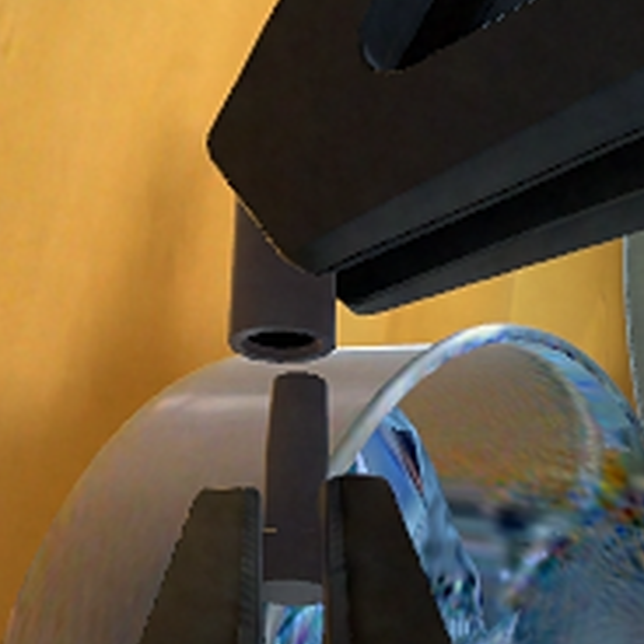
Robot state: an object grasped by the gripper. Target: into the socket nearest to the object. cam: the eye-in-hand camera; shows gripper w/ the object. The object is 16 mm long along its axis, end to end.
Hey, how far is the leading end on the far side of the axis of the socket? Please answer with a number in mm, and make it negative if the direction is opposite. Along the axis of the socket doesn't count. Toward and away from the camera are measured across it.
6.0

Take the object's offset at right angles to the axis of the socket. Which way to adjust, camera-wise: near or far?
Near.

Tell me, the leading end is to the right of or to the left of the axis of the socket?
Right

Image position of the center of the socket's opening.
(282, 344)

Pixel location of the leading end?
(299, 383)

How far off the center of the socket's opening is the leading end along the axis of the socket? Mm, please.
0.9 mm

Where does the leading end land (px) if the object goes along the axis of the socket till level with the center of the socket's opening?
(300, 371)

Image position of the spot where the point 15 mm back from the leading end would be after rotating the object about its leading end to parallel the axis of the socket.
(292, 583)
